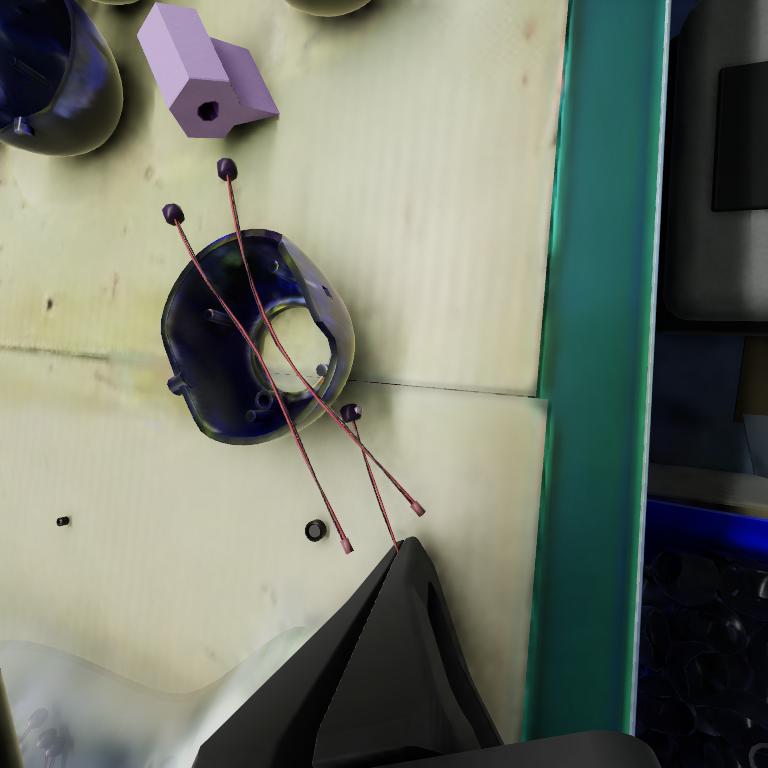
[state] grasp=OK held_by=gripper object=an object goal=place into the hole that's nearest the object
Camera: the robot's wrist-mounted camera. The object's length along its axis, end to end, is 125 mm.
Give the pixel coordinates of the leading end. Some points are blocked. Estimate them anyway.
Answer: (348, 405)
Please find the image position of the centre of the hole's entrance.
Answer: (208, 110)
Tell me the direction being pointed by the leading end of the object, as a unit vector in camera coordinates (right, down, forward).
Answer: [-0.33, -0.92, 0.20]
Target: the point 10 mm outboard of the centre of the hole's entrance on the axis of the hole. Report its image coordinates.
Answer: (217, 131)
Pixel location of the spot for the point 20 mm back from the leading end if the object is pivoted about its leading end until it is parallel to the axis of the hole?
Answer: (374, 462)
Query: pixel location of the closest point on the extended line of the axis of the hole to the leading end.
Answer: (340, 406)
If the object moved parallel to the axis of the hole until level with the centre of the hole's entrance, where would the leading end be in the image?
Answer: (219, 118)
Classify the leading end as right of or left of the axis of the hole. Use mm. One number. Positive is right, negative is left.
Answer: 3
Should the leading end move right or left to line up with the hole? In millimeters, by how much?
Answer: 3 mm left
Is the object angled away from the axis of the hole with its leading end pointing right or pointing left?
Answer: right
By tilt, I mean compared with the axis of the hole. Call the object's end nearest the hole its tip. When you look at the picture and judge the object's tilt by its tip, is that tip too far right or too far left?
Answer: The tip is too far right.
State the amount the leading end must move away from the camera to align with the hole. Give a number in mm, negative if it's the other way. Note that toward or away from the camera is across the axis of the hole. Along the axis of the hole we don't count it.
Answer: -5
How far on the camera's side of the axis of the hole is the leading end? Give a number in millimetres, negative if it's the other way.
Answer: -5
